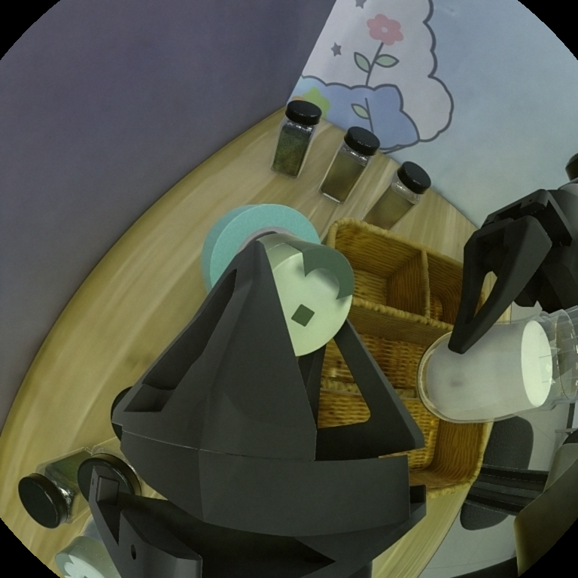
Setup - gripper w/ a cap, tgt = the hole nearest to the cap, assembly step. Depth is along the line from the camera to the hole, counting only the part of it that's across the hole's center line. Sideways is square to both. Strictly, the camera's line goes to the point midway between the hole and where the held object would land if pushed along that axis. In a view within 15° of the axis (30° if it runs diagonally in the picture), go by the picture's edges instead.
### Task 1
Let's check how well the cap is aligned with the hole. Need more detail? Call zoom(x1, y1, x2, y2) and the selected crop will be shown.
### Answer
zoom(100, 130, 360, 390)
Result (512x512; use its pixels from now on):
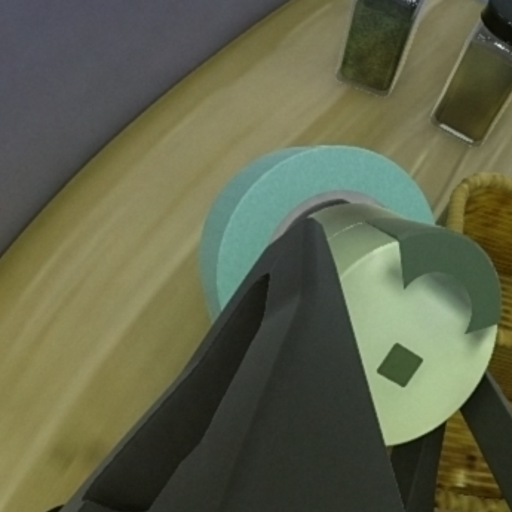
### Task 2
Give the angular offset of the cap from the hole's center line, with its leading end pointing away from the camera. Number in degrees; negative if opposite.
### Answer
1
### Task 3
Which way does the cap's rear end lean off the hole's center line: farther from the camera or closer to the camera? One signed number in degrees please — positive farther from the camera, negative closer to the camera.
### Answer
-1
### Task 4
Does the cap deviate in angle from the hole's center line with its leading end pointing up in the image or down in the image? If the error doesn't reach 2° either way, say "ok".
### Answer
Up
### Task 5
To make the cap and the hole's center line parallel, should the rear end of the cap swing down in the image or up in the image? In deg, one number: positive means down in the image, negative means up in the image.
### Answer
-3
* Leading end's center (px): (349, 303)
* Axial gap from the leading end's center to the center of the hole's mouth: 56 mm
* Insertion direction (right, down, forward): [-0.49, -0.28, 0.82]
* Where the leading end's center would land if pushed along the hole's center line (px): (276, 260)
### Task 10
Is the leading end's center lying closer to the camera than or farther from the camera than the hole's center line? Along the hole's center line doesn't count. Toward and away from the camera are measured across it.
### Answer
Closer
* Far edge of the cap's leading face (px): (419, 339)
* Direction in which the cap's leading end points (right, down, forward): [-0.45, -0.33, 0.83]
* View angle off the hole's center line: 29°
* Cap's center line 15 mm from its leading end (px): (378, 325)
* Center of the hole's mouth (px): (339, 270)
